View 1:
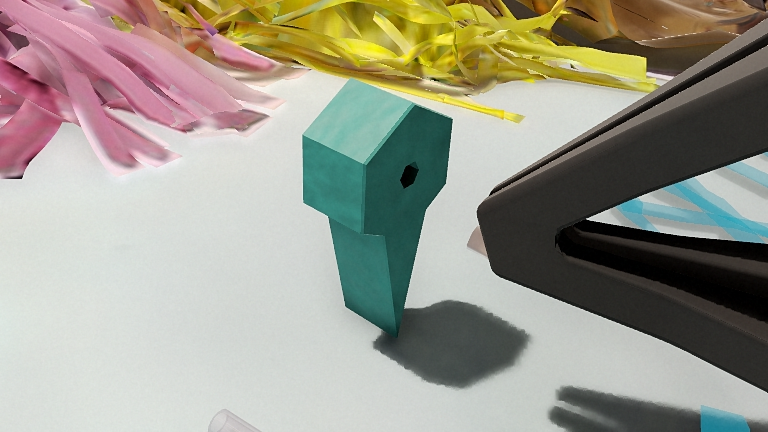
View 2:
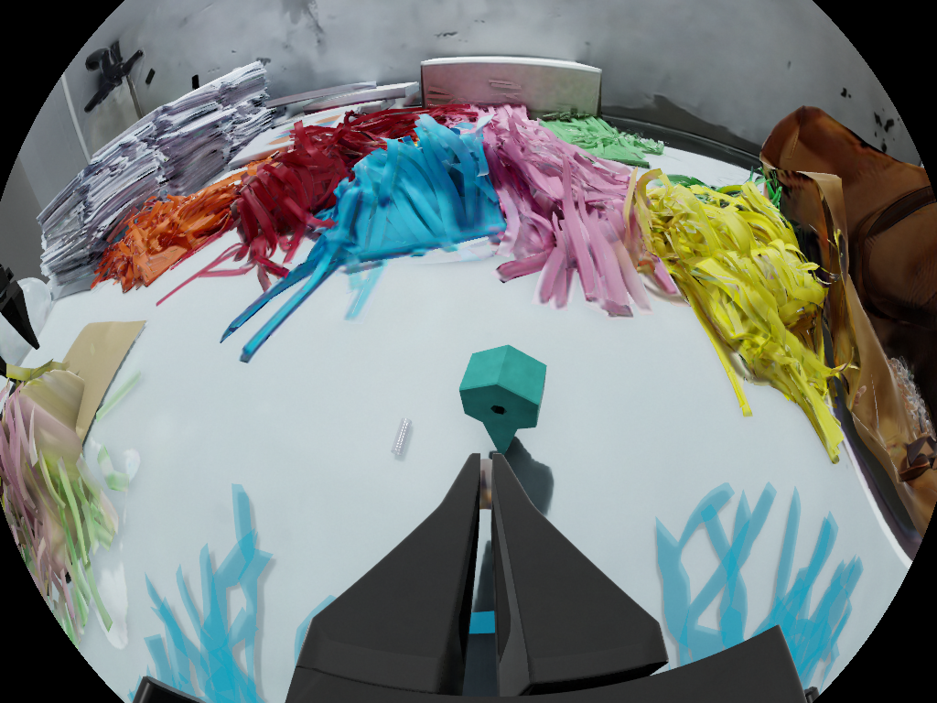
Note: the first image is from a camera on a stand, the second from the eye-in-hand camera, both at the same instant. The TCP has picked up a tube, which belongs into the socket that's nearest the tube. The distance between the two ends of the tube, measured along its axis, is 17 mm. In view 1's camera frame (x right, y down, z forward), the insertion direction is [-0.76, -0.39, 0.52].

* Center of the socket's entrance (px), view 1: (409, 175)
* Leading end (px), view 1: (471, 237)
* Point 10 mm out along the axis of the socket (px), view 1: (450, 194)
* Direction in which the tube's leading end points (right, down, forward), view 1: [-0.86, -0.44, 0.25]
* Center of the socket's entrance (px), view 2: (498, 409)
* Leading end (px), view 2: (486, 460)
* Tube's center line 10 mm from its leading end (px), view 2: (485, 489)
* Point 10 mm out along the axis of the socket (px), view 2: (491, 435)
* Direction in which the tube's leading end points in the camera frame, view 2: [0.04, -0.87, 0.50]
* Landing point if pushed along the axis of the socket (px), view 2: (498, 419)
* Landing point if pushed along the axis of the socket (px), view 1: (406, 204)
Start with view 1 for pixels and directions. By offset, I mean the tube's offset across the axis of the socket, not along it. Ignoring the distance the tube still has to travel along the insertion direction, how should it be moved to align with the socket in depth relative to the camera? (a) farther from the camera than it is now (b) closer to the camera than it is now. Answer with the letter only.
b
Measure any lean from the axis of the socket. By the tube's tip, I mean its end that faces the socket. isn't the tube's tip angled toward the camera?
yes
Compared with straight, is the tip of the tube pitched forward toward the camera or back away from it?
The tip is pitched forward toward the camera.
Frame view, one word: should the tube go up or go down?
up
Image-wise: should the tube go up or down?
Up
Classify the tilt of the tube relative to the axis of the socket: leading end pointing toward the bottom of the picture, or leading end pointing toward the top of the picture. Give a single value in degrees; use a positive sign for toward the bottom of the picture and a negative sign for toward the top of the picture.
-1
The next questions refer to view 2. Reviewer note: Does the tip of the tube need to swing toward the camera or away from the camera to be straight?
The tip needs to swing 9° away from the camera.
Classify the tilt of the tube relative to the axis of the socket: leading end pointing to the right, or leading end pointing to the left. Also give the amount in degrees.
15 degrees left
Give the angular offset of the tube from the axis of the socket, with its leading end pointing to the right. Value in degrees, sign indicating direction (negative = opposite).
-15
